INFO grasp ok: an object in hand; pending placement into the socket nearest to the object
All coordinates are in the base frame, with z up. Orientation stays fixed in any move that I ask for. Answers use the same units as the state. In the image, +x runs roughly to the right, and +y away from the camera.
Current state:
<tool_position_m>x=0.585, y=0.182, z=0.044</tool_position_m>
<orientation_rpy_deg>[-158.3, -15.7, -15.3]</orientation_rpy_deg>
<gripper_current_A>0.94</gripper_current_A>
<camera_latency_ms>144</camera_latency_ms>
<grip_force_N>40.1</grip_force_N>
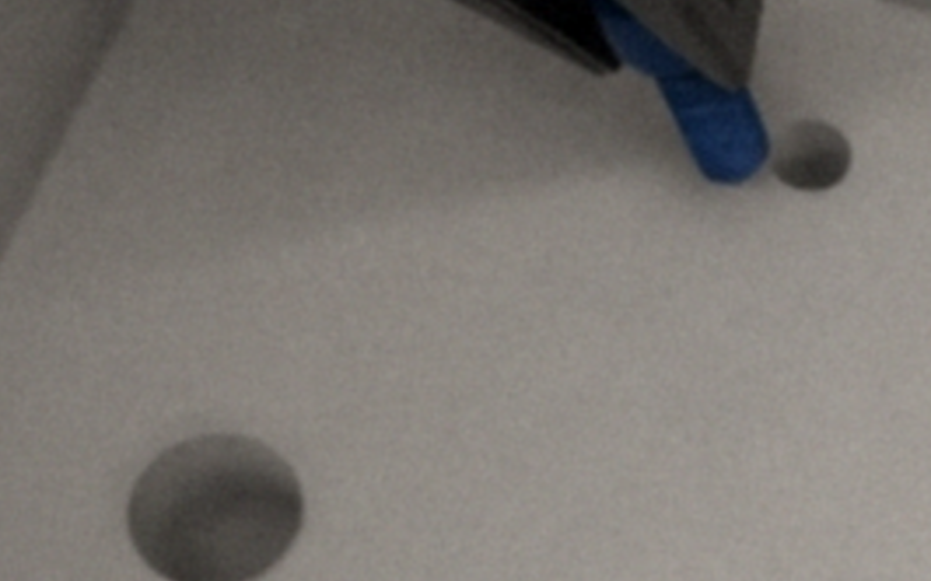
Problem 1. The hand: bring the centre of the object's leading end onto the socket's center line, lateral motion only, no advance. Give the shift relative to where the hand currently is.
x=0.008, y=0.002, z=0.000
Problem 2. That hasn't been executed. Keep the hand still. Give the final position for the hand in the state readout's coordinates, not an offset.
x=0.585, y=0.182, z=0.044
